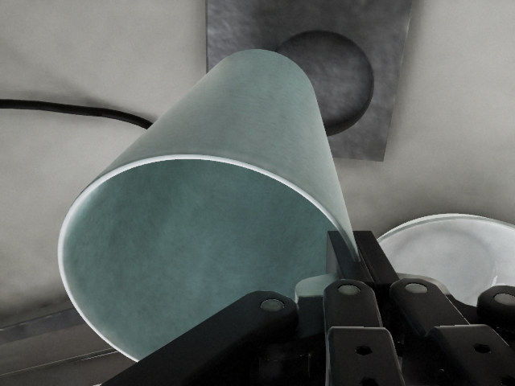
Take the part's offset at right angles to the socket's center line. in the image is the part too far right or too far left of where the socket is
too far left
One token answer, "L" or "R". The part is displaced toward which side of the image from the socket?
L
